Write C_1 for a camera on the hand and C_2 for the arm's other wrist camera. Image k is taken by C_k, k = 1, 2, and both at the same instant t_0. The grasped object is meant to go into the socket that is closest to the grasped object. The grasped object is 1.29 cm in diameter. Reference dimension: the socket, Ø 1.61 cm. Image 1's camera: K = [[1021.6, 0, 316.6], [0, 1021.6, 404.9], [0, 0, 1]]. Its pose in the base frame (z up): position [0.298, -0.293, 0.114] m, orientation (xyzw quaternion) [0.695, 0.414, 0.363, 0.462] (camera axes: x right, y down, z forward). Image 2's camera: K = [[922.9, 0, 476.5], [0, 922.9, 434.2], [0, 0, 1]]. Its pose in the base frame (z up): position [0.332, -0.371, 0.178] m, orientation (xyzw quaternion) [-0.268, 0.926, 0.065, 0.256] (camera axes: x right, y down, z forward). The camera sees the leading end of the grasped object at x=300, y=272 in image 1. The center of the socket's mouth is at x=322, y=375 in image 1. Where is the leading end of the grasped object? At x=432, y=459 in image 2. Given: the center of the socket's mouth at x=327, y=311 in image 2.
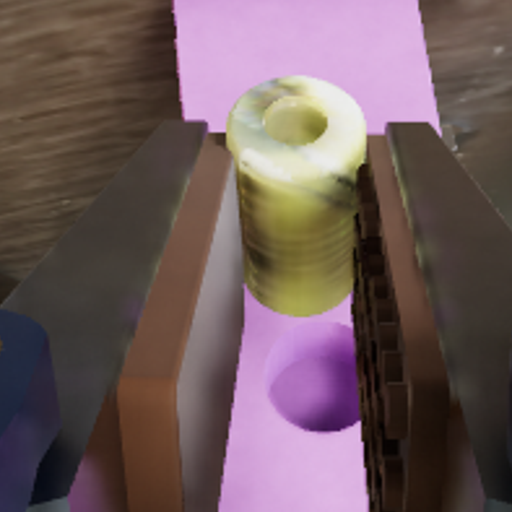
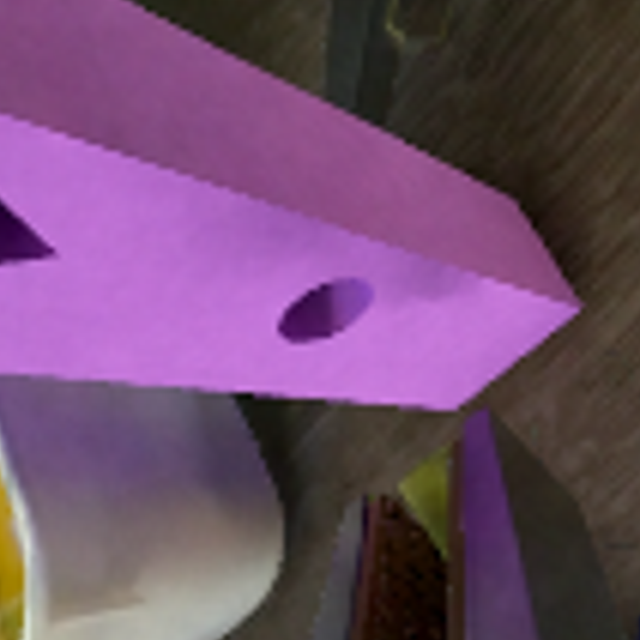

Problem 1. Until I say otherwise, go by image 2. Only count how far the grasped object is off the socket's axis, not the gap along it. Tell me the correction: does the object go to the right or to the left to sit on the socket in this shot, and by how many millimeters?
To the left, 3.4 millimeters

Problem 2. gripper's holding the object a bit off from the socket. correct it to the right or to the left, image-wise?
to the left

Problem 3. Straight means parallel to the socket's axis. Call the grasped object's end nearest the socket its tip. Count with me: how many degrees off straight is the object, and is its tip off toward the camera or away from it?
10 degrees, toward the camera.

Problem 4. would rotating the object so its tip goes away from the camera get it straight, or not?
yes
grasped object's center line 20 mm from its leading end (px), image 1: x=297, y=143
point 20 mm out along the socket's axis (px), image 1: x=326, y=318
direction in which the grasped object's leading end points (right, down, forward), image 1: [0.00, 0.49, 0.87]
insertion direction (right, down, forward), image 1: [-0.02, 0.31, 0.95]
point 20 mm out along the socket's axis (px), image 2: x=384, y=418
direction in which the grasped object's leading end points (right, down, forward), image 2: [-0.55, -0.82, 0.12]
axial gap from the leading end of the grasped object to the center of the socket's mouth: 28.9 mm
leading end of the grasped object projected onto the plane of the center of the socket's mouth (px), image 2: x=346, y=302
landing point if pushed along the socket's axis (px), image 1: x=300, y=364

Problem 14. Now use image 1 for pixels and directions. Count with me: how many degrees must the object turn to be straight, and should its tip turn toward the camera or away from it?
11 degrees, away from the camera.

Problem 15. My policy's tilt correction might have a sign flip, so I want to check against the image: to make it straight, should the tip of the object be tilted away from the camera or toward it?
The tip should be tilted away from the camera.

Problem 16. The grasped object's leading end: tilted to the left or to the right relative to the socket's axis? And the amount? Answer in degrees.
right, 1°
